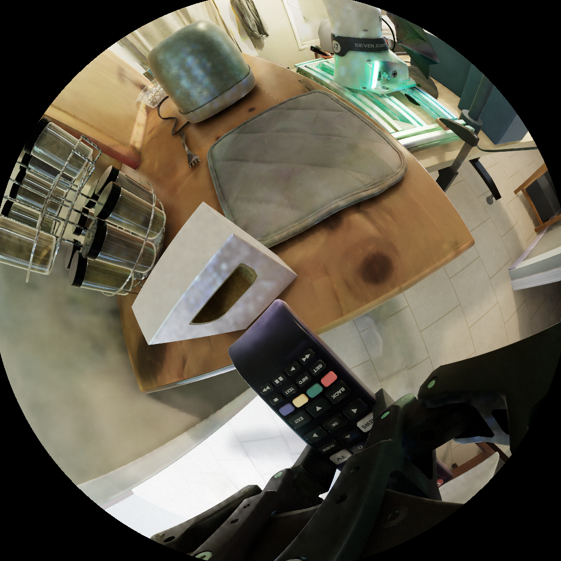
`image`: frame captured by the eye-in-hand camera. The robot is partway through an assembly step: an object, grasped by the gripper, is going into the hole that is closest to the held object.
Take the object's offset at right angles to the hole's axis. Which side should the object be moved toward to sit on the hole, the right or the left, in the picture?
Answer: left
